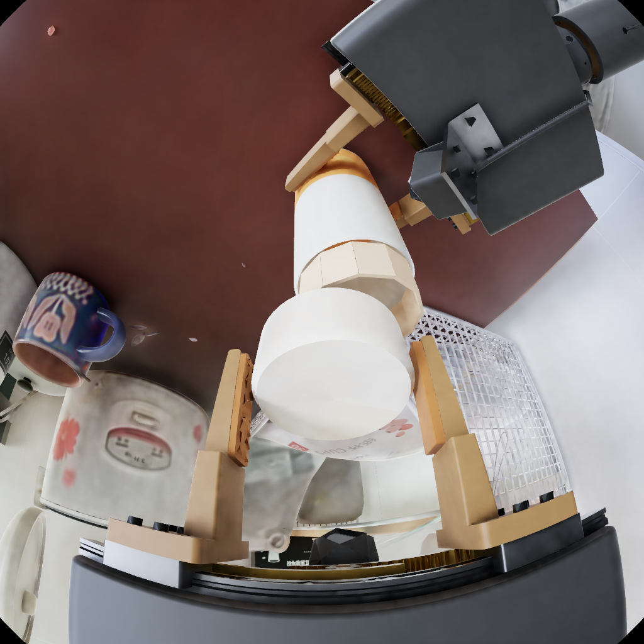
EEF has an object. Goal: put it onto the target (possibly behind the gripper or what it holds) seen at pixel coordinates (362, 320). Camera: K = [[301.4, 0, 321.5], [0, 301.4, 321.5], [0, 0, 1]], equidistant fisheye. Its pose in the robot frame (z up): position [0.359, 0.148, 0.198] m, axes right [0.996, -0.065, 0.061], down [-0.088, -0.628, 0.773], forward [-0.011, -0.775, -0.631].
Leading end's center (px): (331, 349)
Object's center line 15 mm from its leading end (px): (333, 380)
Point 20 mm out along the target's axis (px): (371, 366)
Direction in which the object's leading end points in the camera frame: [-0.01, -0.59, 0.81]
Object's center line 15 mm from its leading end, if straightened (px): (334, 386)
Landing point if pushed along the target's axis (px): (329, 328)

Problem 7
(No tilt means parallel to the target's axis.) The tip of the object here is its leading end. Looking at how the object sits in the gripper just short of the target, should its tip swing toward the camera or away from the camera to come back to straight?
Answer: Its tip should swing 15° toward the camera.

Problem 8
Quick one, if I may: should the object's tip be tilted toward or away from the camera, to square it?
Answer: Toward

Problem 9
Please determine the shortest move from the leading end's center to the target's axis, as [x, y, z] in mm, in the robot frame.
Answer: [12.7, 2.9, 0.0]

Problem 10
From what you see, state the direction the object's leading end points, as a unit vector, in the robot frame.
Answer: [0.03, -0.26, -0.97]

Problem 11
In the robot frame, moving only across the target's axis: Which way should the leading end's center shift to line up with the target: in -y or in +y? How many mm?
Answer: 2.9 mm +y

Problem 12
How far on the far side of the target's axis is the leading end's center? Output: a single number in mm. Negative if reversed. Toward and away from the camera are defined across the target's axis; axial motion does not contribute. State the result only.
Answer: +1.8

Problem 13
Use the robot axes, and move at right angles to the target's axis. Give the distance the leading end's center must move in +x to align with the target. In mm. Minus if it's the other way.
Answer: +12.7

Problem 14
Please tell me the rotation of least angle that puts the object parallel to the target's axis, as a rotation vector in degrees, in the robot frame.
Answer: [15, 2, 0]
